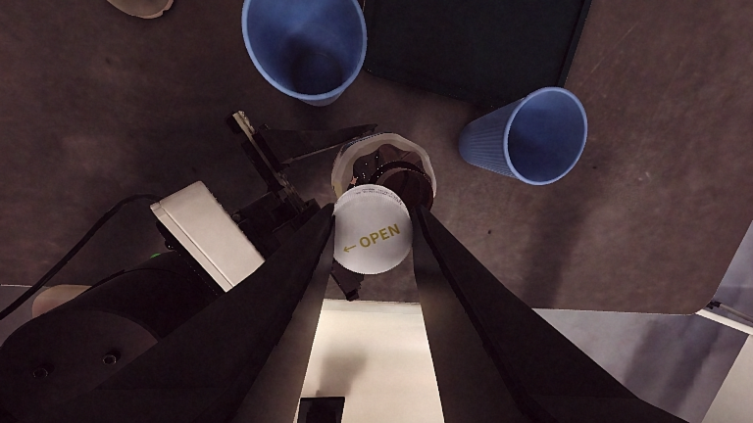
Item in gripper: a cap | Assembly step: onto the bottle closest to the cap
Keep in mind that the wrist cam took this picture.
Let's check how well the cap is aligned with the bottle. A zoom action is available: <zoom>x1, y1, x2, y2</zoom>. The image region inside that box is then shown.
<zoom>270, 110, 470, 310</zoom>
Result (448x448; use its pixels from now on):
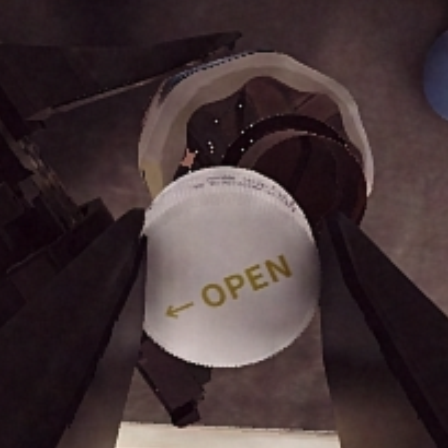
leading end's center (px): (224, 248)
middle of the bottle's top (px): (306, 199)
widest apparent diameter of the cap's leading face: 170 px
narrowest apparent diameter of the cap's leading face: 155 px
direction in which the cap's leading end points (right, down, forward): [-0.03, -0.36, 0.93]
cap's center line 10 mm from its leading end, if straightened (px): (233, 265)
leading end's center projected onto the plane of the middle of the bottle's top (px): (219, 239)

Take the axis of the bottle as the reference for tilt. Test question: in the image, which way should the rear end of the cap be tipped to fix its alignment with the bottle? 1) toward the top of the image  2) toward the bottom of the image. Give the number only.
1

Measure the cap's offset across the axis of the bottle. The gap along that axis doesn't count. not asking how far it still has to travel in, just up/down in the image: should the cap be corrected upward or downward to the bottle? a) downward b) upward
b

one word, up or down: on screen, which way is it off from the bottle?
down

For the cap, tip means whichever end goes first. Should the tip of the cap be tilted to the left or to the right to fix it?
The tip should be tilted to the left.

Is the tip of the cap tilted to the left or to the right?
The tip is tilted to the right.
